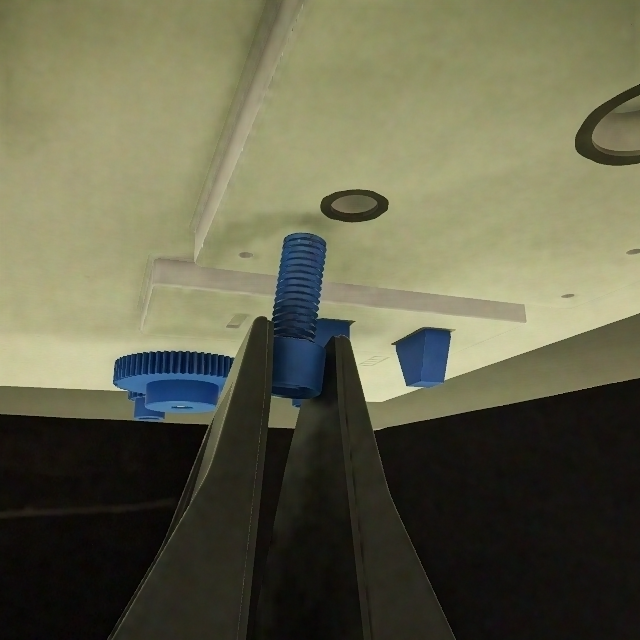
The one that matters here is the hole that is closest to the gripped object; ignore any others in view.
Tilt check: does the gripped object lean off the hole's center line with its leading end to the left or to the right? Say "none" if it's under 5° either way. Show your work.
Leading end at (305, 242)
20 mm back along its center line: (292, 344)
If it were straight, that would be at (306, 346)
The difference has a component of 13.9 px to the left
At about 5.66 px/mm, that's 13.9 / 5.66 = 2.5 mm
Its rear end leans asin(2.5 / 20) = 7° that way, so its leading end points to the right
Answer: right
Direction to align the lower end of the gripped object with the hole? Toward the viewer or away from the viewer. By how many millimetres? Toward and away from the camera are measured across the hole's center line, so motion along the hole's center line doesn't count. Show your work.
Leading end at (305, 242), hole at (354, 206)
Gap along the axis ≈ 6.1 mm
Pushed straight in, it lands at (305, 213)
Its miss has a component of 5.1 px away from the viewer
Scale that way ≈ 2.51 px/mm
Offset = 5.1 / 2.51 = 2.0 mm
Answer: toward, 2.0 mm
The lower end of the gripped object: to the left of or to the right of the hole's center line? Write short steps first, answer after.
Leading end at (305, 242), hole at (354, 206)
Gap along the axis ≈ 6.1 mm
Pushed straight in, it lands at (305, 213)
Its miss has a component of 49.3 px to the left
Scale that way ≈ 5.31 px/mm
Offset = 49.3 / 5.31 = 9.3 mm
Answer: left
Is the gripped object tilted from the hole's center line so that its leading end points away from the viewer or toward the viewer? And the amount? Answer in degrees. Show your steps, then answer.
If it were straight, the gripped object would be seen about 65° from end-on
It's seen about 64° from end-on
Its rear end leans 65 - 64 = 1° toward the viewer, so its leading end points away from the viewer
Answer: away, 1°
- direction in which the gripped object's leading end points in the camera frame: [0.11, -0.94, 0.31]
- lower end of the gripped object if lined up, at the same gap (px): (355, 236)
